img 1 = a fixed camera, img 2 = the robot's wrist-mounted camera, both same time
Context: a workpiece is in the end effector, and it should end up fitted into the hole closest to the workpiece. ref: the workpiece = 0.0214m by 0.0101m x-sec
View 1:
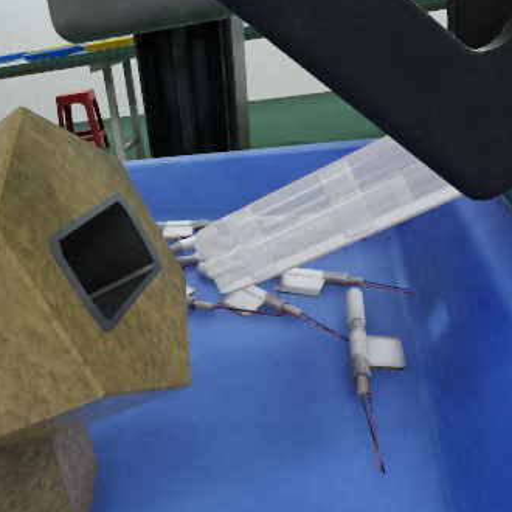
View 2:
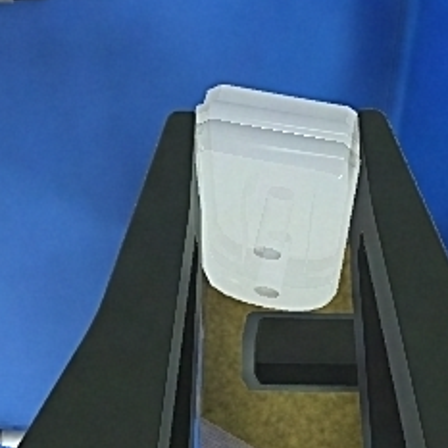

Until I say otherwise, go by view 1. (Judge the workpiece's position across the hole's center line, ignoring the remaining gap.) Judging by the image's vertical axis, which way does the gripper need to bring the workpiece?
Up
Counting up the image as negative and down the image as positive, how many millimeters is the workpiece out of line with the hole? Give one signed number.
+8 mm
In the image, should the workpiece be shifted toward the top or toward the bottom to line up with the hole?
Toward the top
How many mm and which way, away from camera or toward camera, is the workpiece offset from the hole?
11 mm away from the camera.
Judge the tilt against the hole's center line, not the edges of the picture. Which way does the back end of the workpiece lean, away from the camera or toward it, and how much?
Away from the camera, 3.6 degrees.
